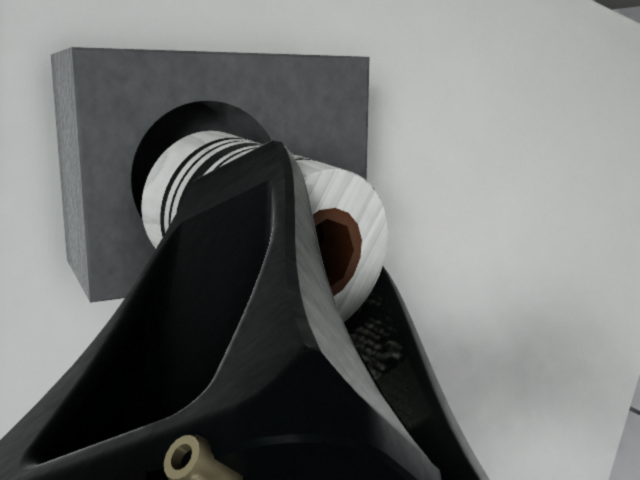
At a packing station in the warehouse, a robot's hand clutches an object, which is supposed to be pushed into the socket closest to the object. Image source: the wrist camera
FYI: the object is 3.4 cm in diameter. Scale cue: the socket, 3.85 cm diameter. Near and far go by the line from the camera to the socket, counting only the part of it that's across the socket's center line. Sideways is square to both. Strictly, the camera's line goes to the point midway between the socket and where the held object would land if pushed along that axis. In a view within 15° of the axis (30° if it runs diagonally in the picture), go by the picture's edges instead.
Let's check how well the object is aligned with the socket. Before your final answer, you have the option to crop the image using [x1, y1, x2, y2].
[50, 20, 410, 380]
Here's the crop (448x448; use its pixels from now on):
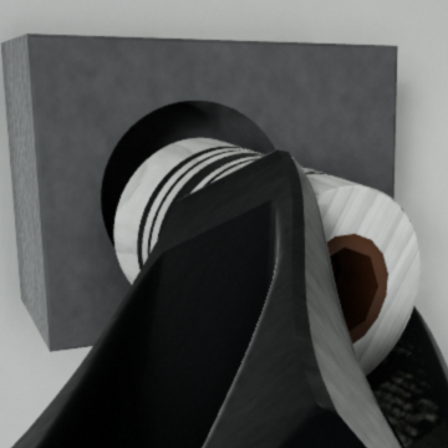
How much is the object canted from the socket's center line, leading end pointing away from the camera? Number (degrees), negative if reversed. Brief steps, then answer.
If it were straight, the object would be seen about 20° from end-on
It's seen about 32° from end-on
Its back end leans 32 - 20 = 12° farther from the camera, so its leading end points closer to the camera
Answer: -12
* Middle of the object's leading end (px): [195, 224]
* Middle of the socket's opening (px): [198, 198]
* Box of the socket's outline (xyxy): [101, 100, 286, 291]
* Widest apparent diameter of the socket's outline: 191 px
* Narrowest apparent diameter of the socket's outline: 183 px
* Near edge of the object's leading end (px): [121, 192]
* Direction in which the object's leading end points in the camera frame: [-0.62, -0.28, 0.74]
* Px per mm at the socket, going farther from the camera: 4.8
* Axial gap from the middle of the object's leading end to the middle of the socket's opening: 5.0 mm
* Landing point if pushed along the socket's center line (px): [187, 220]
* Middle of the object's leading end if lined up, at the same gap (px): [206, 201]
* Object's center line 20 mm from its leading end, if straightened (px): [230, 241]
